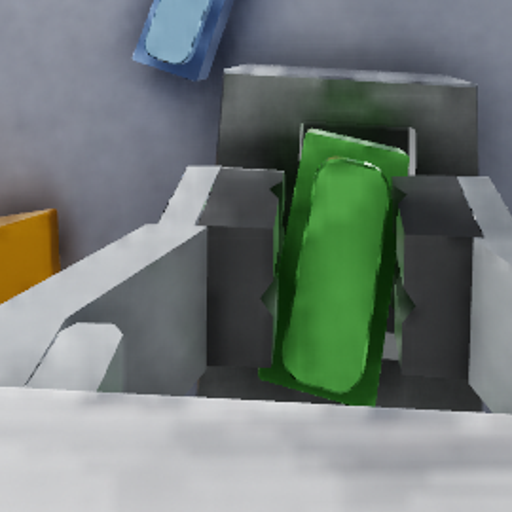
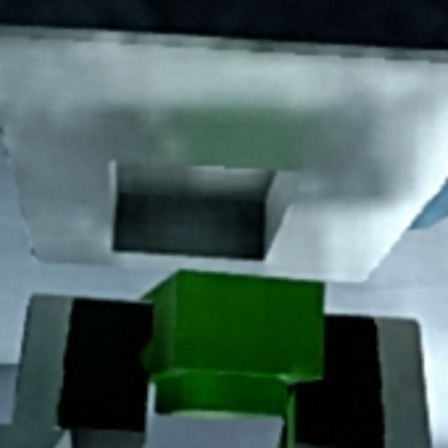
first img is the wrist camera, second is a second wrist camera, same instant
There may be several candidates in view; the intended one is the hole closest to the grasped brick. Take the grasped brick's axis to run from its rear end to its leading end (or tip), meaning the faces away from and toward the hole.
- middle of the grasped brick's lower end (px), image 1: [337, 243]
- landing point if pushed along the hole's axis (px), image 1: [336, 225]
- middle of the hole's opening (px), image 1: [354, 235]
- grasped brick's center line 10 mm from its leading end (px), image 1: [337, 261]
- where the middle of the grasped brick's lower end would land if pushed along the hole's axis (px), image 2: [221, 221]
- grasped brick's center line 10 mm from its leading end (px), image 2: [216, 379]
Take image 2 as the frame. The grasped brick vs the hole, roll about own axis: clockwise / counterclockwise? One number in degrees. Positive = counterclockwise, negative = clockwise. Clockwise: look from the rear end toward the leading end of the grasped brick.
-9
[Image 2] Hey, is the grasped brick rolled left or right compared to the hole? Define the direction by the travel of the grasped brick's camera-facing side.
right
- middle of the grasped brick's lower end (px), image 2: [219, 292]
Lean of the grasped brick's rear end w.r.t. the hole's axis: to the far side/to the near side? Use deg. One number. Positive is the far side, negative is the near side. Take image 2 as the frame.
+6
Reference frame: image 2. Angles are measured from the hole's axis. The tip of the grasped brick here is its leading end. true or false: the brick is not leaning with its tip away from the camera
true
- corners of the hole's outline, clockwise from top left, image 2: [109, 160], [304, 172], [264, 261], [111, 252]
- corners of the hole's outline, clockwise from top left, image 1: [301, 120], [415, 127], [414, 361], [289, 350]
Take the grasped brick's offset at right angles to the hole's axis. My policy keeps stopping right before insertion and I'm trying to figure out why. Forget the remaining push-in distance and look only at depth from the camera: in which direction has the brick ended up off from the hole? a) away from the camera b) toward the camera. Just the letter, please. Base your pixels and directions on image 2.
a
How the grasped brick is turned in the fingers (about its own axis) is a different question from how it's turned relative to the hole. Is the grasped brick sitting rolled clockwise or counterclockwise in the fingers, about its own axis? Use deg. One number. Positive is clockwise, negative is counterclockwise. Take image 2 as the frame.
+10
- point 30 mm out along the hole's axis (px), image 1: [365, 322]
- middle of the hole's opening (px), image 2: [196, 217]
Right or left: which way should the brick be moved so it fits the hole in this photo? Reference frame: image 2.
left
